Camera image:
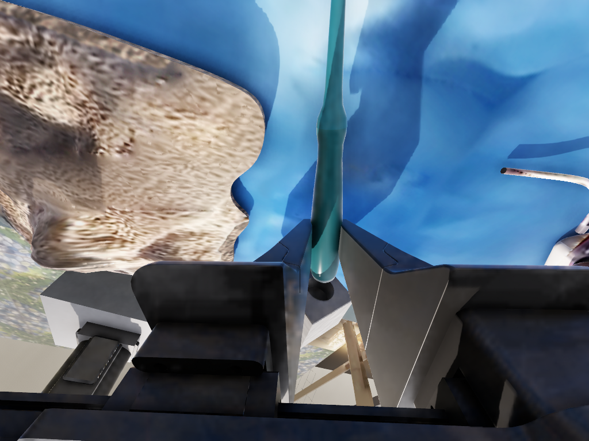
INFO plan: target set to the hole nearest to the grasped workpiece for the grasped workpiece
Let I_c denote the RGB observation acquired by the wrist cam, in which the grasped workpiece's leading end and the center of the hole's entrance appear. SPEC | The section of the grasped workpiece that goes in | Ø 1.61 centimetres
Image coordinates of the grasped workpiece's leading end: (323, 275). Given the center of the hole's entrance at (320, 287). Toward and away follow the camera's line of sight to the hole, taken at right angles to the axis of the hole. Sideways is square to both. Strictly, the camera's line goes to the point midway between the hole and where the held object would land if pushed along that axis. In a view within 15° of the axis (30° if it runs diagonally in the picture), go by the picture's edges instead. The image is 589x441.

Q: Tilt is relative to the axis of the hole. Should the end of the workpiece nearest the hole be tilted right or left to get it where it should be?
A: left
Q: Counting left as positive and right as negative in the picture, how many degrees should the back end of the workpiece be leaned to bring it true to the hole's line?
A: -14°
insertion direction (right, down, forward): [-0.20, 0.77, 0.60]
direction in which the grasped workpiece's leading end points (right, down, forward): [0.04, 0.82, 0.57]
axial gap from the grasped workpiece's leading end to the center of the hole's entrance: 1.2 cm
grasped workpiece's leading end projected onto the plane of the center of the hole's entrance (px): (317, 287)
